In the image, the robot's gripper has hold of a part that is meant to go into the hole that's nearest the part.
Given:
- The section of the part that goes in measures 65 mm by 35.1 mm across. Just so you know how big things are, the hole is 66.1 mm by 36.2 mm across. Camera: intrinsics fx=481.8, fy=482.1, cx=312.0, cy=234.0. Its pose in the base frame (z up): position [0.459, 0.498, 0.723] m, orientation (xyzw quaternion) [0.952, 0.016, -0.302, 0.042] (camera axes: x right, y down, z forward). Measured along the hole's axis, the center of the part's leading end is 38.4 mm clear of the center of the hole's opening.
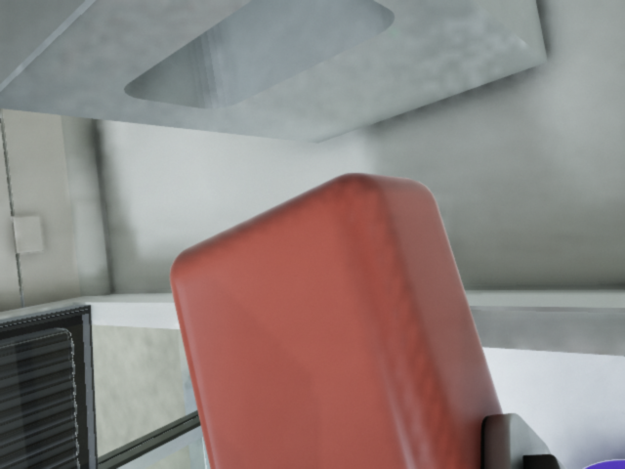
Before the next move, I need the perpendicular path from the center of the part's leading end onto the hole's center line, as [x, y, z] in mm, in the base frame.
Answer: [-1.0, -0.2, 2.2]
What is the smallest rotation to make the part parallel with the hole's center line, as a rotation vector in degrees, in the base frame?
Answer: [3, 1, -8]
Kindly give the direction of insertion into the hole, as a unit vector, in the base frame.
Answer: [-0.22, 0.98, 0.00]
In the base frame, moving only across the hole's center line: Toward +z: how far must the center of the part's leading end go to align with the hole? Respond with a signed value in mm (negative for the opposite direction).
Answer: +2.2
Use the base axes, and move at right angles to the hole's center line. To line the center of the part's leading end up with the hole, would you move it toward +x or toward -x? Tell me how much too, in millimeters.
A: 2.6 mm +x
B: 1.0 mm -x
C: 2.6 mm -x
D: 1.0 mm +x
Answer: B
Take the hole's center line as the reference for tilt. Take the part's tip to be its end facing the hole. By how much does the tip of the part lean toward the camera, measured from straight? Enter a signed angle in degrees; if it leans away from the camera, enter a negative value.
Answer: -7°
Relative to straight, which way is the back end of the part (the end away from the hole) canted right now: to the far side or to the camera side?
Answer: Camera side
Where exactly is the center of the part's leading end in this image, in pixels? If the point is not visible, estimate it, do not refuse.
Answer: (287, 214)
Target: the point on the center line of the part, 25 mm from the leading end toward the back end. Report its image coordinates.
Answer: (313, 316)
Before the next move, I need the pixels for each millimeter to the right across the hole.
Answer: 4.2
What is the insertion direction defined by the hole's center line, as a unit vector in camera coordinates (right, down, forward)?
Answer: [-0.17, -0.98, 0.04]
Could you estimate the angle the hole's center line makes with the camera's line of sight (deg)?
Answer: 67
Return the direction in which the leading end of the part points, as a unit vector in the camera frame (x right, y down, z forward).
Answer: [-0.25, -0.95, 0.15]
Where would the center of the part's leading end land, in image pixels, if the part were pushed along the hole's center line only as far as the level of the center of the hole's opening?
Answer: (260, 59)
